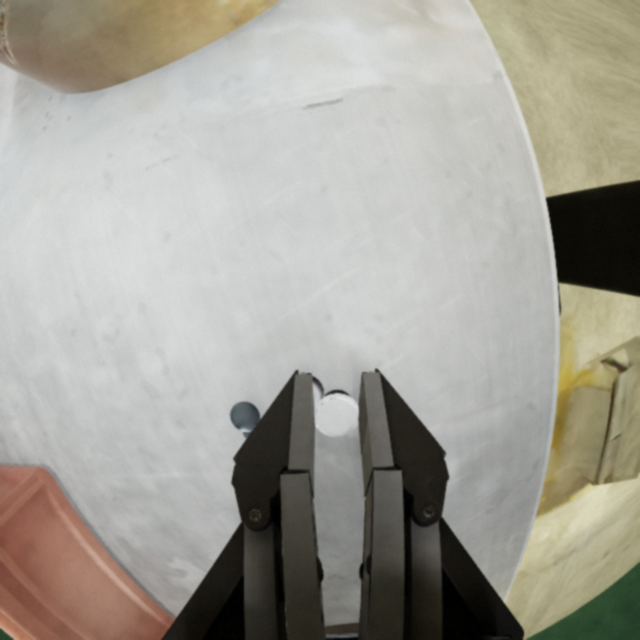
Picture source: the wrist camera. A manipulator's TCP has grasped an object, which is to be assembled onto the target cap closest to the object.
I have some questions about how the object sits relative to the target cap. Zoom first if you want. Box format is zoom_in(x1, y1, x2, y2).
zoom_in(260, 300, 440, 480)
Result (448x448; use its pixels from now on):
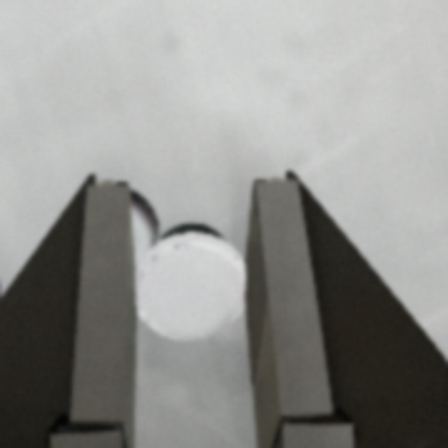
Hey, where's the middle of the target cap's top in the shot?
(110, 235)
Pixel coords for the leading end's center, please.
(190, 285)
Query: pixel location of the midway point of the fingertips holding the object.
(191, 245)
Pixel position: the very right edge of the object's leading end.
(248, 281)
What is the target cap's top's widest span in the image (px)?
100
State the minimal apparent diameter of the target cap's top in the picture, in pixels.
89
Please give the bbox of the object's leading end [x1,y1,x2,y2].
[131, 232, 248, 334]
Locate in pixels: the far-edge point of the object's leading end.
(191, 334)
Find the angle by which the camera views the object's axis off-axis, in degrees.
29
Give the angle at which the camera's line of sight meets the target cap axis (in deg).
25
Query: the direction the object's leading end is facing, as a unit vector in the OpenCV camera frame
[-0.03, -0.19, 0.98]
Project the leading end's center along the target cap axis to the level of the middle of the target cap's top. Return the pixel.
(182, 225)
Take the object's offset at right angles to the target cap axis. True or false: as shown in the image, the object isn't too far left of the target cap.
True
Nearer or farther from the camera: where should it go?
farther
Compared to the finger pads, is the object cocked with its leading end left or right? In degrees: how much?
Can't tell exactly from this view: somewhere between 7° left and 27° right. A closer look or another angle would help.
